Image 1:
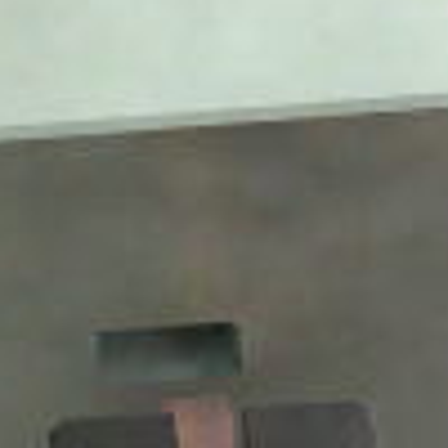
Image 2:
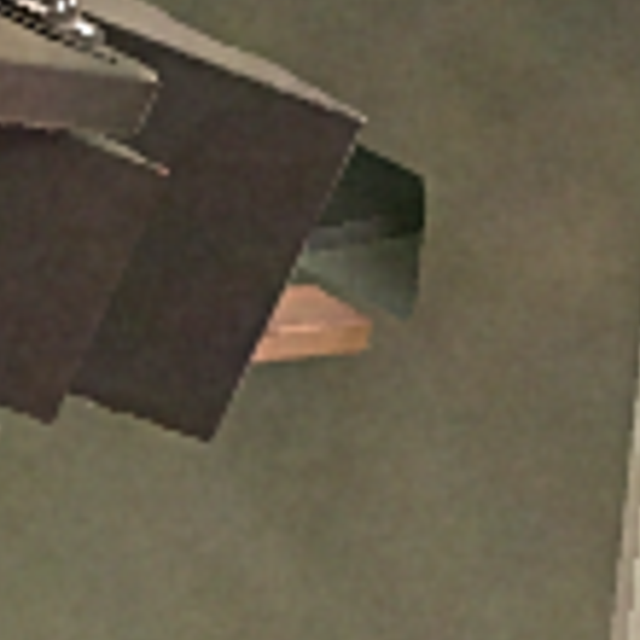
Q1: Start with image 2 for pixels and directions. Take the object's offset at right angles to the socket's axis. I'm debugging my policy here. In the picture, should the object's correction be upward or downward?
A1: Upward
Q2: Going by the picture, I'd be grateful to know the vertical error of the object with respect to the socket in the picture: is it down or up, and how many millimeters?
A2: Down, 4.1 mm
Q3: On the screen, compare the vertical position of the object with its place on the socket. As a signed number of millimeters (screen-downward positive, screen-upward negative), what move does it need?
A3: -4.1 mm
